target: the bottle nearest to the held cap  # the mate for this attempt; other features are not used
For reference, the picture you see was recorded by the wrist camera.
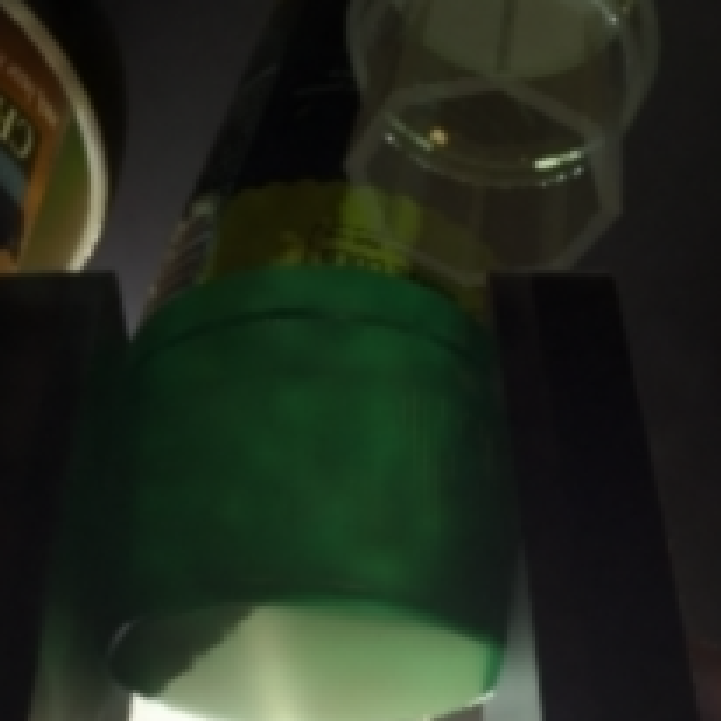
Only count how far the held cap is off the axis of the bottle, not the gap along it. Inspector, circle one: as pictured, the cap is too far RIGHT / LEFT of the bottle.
Left

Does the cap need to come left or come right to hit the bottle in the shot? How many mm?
Right, 8.6 mm

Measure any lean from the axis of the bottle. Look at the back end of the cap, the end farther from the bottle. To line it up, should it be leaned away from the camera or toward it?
Toward it

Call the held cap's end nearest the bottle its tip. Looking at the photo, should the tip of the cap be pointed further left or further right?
It should be pointed further right.

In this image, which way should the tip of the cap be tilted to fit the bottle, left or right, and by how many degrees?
Right, 10.4 degrees

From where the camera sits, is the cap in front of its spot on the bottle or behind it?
behind
